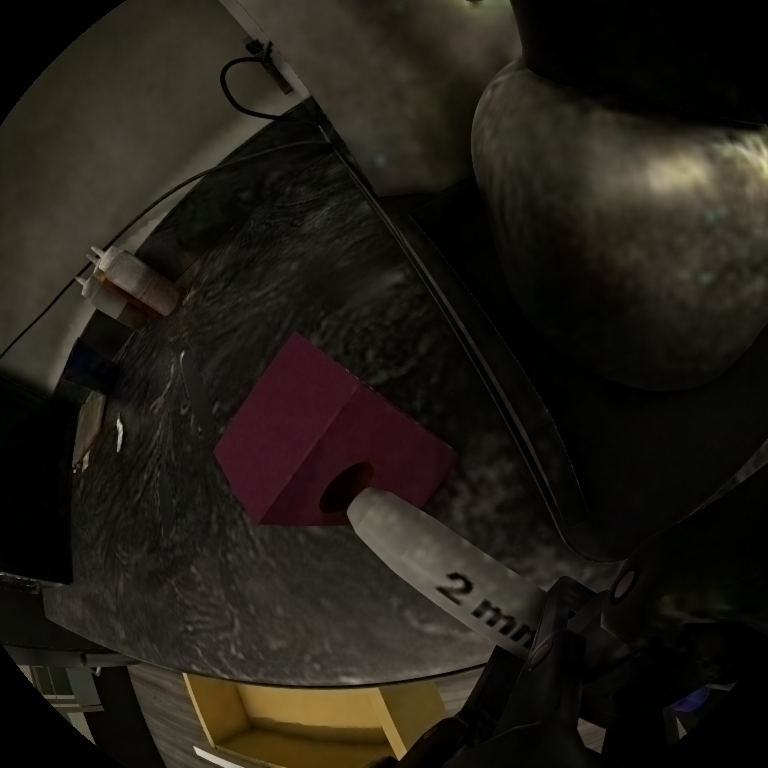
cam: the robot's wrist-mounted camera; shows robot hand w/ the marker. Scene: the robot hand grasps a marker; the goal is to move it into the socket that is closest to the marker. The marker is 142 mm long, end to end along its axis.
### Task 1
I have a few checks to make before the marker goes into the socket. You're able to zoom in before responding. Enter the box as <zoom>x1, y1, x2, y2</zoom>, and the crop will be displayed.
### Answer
<zoom>250, 420, 510, 680</zoom>
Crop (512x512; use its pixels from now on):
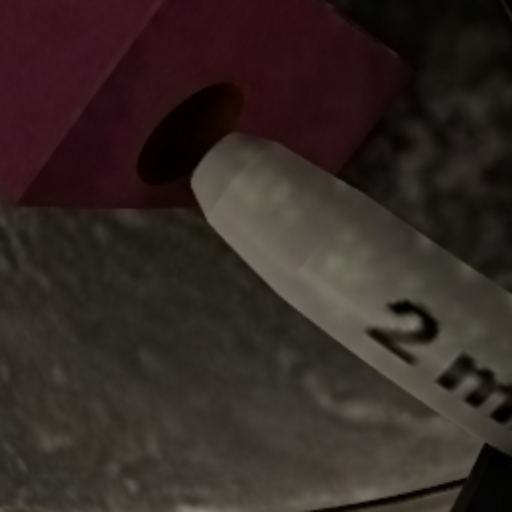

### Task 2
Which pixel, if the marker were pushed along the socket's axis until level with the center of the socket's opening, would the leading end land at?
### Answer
[184, 129]

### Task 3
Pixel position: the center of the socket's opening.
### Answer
[192, 135]

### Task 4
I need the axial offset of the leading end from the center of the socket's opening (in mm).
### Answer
6.8

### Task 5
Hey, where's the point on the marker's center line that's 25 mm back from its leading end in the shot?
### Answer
[349, 262]

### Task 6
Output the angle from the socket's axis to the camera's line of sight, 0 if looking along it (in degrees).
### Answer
63.5

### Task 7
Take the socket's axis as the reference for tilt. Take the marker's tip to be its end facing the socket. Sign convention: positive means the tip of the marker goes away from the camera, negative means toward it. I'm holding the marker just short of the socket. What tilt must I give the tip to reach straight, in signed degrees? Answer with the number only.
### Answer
7.1

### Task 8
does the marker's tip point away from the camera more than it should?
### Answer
no

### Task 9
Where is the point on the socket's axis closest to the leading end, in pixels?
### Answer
[220, 164]

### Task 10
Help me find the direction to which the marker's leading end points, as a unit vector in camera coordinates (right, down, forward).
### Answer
[-0.77, -0.48, 0.42]

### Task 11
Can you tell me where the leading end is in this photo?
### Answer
[213, 158]

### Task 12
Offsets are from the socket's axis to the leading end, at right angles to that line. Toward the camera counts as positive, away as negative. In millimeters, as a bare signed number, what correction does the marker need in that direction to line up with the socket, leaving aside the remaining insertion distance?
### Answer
-3.4

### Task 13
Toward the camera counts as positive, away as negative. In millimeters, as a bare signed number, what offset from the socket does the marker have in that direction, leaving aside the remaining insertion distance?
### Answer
3.4
